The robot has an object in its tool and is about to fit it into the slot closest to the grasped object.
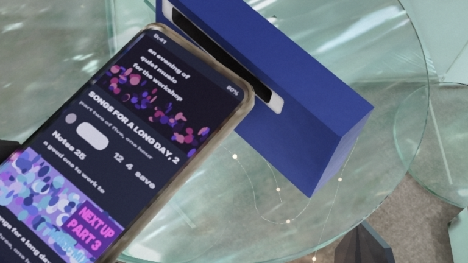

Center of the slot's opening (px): (219, 54)
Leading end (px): (206, 57)
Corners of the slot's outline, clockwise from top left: (172, 6), (272, 91), (268, 105), (171, 20)
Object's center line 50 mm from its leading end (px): (140, 125)
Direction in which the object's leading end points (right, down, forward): [0.64, -0.71, 0.30]
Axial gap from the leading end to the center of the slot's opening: 0.6 cm
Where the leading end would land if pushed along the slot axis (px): (215, 51)

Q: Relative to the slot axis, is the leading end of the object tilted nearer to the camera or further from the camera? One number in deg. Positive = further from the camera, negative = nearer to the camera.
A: -7

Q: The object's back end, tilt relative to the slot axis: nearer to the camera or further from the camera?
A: Further

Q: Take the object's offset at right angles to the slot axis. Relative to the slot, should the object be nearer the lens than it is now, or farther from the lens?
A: Nearer

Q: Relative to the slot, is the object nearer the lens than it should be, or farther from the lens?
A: Farther

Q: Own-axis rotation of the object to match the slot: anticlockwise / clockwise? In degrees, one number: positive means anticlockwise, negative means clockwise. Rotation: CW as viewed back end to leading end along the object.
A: -2

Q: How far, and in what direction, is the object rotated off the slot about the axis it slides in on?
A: 2 degrees counterclockwise

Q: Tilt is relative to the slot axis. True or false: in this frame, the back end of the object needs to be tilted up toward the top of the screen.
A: True

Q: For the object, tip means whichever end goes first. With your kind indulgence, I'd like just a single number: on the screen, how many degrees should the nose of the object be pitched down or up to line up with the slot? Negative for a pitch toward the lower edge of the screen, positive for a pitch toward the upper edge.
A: -10°
